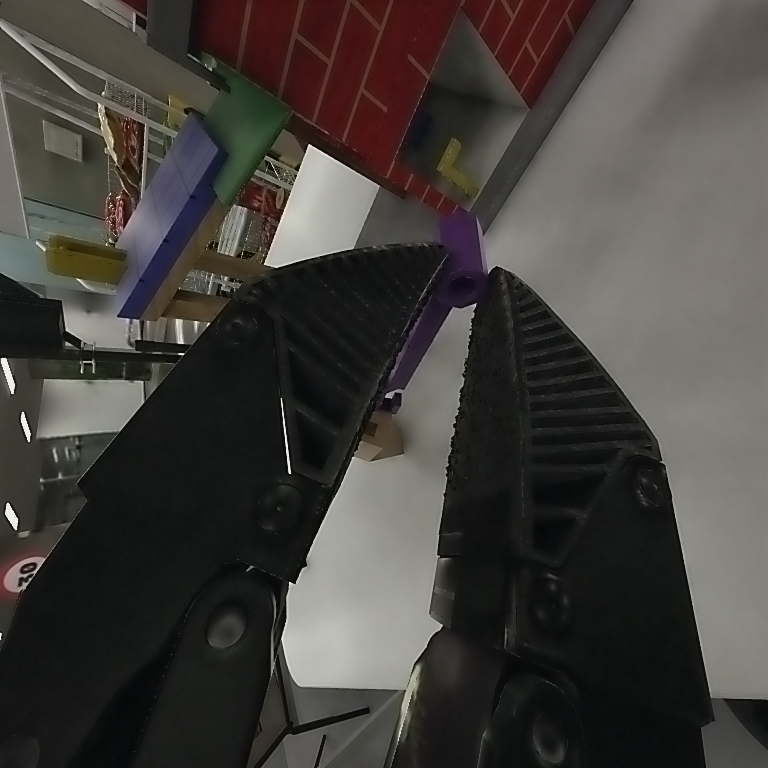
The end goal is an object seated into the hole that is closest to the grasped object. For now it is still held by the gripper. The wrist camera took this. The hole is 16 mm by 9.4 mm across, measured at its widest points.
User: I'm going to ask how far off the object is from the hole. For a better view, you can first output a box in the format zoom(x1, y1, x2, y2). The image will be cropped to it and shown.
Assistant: zoom(330, 330, 440, 440)
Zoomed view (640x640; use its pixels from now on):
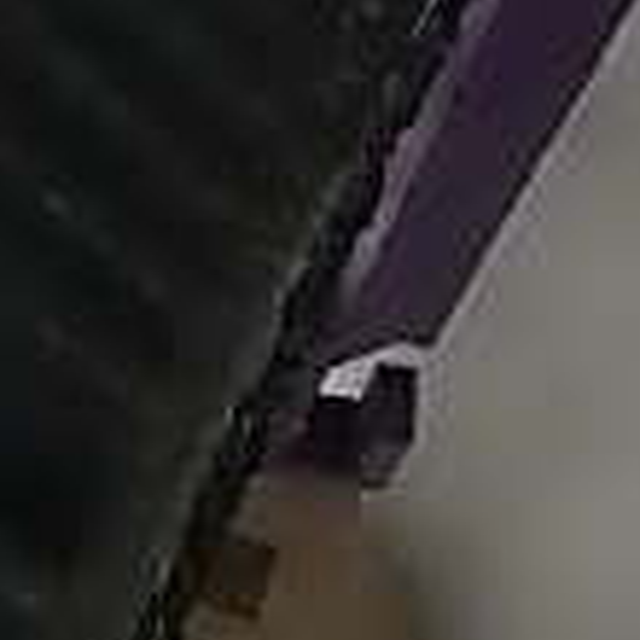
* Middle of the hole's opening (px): [203, 563]
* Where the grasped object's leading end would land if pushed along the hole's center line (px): [249, 543]
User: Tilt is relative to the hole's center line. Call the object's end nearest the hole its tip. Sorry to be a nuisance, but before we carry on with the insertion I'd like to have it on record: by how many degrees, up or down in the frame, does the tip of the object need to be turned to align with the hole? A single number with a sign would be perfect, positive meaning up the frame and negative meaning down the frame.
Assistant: +4°
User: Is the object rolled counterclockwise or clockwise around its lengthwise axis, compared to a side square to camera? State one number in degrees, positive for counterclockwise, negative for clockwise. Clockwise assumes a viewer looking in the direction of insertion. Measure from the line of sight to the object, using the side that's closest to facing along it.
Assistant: 21
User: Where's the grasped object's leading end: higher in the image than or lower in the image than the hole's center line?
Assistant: Higher
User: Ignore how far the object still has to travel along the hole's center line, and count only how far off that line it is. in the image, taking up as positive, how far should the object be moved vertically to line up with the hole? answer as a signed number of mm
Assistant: -2.7 mm
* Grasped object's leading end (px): [314, 445]
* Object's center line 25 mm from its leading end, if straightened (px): [376, 350]
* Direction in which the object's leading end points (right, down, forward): [-0.20, 0.46, 0.86]
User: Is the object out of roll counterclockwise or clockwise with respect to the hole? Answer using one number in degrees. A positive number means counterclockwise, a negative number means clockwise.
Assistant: 11
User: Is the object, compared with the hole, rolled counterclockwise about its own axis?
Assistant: Yes
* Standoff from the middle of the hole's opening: 3.49 cm
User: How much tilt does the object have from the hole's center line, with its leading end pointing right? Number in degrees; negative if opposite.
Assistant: 1
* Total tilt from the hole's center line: 4°
